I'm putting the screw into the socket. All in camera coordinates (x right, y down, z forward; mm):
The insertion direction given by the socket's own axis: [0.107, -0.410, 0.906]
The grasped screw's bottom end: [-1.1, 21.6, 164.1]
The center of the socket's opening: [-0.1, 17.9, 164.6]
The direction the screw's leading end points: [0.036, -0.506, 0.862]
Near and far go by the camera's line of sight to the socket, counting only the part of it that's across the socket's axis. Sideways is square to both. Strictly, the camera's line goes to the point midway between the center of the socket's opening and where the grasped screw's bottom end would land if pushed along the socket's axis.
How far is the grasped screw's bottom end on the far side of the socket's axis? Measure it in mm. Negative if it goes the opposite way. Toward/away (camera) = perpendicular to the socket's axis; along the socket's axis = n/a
3.3

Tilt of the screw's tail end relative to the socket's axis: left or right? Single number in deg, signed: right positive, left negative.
5

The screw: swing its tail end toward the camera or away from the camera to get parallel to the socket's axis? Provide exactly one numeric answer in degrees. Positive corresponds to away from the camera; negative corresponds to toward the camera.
-5
